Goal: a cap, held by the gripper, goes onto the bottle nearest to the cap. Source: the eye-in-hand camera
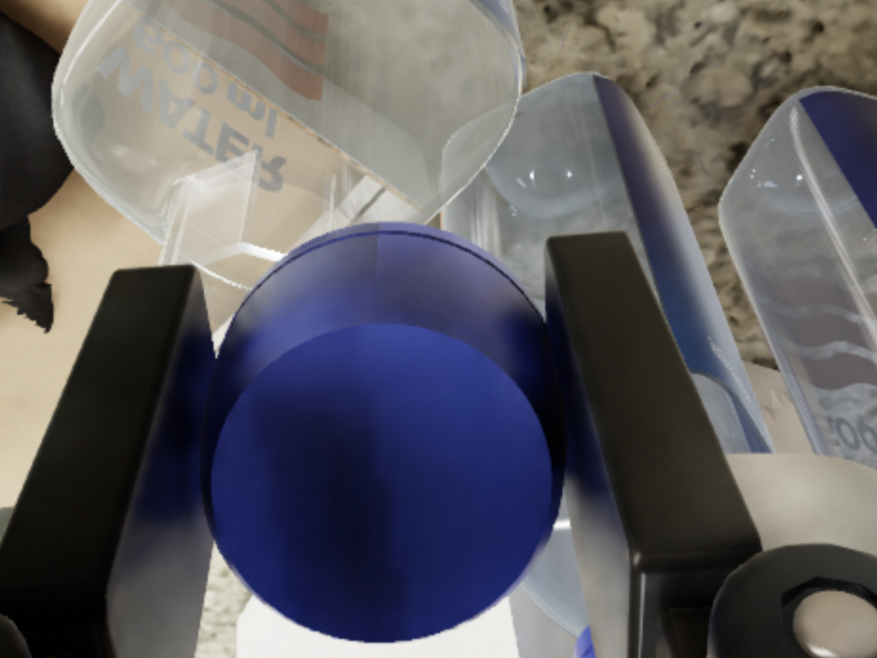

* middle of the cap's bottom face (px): (387, 383)
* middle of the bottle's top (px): (254, 328)
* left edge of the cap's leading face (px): (217, 369)
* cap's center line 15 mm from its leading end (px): (382, 451)
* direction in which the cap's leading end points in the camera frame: [0.00, -0.16, 0.99]
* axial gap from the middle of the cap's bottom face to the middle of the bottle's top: 19.3 mm
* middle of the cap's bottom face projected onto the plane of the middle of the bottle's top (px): (387, 248)

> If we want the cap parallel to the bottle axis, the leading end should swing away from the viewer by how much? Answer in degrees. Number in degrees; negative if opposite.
-27

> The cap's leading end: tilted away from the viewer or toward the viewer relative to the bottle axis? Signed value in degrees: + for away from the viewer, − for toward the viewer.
27

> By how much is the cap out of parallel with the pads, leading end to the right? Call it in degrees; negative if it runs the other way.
1

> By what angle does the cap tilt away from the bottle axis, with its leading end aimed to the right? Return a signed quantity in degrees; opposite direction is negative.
4

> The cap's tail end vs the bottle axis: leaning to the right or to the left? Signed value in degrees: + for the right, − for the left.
-4

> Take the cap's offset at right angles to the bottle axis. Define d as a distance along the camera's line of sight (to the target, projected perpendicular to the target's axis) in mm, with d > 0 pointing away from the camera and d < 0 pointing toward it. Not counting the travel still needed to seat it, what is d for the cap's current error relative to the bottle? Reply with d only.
-13.5

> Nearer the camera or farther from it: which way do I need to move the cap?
Farther from it.

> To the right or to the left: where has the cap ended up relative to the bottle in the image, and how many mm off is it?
To the right, 14.1 mm

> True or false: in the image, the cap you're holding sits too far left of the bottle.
False
